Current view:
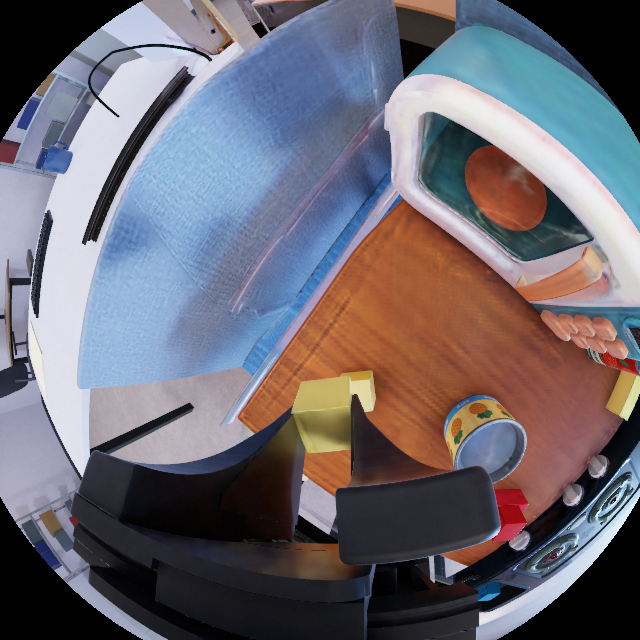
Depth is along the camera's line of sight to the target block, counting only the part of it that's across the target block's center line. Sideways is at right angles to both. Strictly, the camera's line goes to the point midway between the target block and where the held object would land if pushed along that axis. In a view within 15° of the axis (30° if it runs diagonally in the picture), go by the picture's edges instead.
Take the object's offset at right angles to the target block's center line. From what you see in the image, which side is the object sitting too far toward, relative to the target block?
The left
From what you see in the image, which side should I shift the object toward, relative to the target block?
The right
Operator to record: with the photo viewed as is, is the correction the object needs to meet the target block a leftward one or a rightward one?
Rightward
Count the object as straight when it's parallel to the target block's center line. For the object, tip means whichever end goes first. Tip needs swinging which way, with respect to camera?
Away from the camera.
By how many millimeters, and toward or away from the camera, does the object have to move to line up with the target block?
17 mm away from the camera.
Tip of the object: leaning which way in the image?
Left
